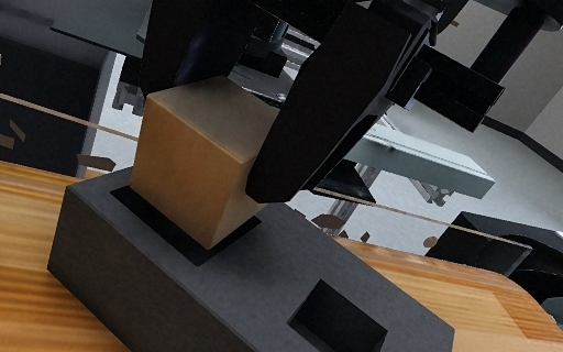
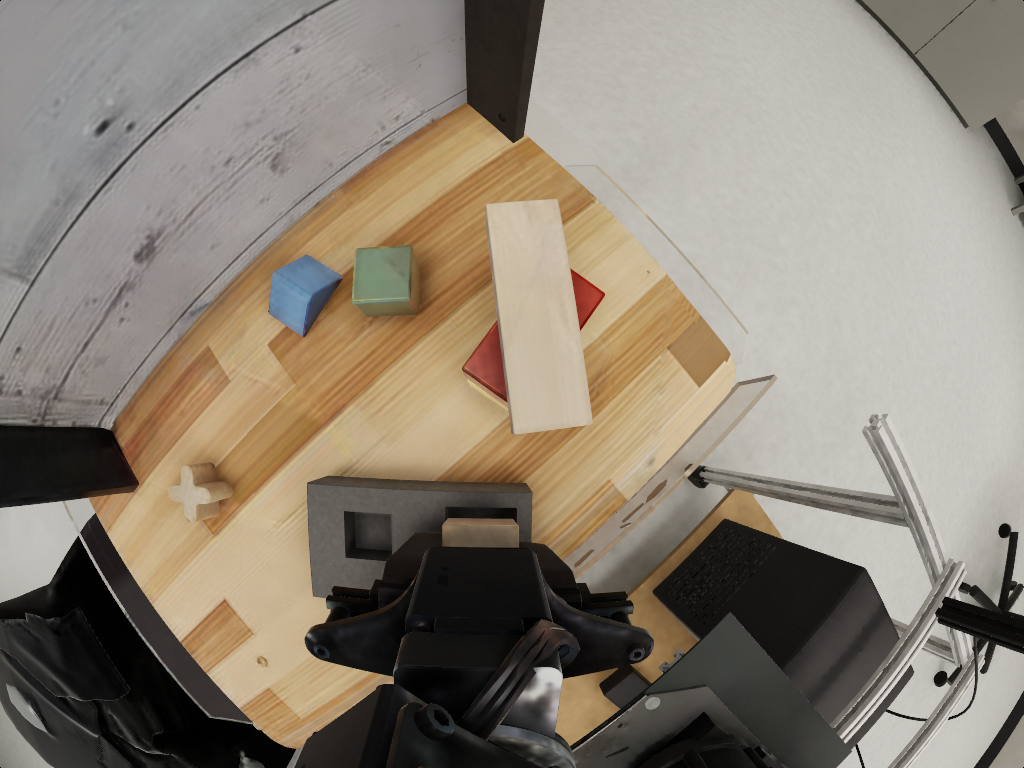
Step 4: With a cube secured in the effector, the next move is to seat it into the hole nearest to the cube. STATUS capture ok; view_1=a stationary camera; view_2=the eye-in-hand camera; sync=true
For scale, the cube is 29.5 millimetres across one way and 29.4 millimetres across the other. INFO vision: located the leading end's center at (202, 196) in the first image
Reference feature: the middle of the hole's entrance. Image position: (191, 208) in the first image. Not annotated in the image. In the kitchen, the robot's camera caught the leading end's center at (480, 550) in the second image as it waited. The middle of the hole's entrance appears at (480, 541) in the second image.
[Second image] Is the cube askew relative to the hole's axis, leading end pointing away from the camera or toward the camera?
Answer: Away

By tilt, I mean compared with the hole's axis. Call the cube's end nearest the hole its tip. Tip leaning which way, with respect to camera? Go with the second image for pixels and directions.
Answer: Away from the camera.

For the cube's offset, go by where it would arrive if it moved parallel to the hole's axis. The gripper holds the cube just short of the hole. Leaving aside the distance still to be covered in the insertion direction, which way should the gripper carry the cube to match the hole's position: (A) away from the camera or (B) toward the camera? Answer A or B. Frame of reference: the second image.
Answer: B

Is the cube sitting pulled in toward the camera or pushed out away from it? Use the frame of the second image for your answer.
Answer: Pushed out away from the camera, 3.1 mm.
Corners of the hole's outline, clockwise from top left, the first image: (108, 191), (187, 164), (262, 221), (197, 267)
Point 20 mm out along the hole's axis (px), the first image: (215, 152)
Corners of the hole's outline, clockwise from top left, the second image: (445, 506), (517, 507), (515, 575), (445, 573)
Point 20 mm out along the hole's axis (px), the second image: (480, 554)
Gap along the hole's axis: 3.4 mm
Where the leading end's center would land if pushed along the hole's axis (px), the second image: (480, 548)
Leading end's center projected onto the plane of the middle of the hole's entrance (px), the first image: (199, 205)
